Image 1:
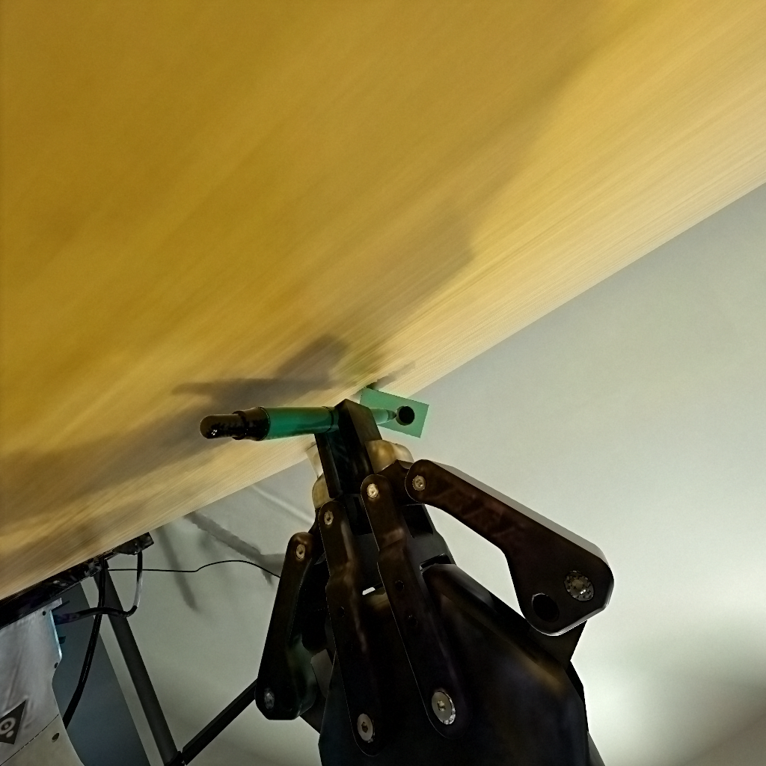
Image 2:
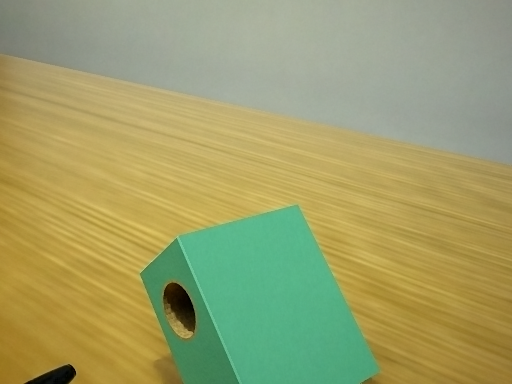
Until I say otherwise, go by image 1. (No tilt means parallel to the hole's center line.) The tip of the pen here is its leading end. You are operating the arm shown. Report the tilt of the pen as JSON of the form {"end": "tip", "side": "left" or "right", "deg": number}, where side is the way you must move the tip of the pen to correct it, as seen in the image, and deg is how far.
{"end": "tip", "side": "left", "deg": 15}

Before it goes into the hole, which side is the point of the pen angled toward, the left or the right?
It's angled toward the right.

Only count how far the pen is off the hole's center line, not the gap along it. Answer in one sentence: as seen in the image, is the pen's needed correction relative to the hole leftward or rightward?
Its needed correction is rightward.

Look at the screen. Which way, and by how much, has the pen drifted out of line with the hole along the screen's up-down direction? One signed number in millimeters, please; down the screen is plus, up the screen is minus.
-1.3 mm

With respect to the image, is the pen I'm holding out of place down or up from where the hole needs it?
up

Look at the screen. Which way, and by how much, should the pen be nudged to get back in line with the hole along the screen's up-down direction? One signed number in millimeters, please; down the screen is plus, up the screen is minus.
+1.3 mm
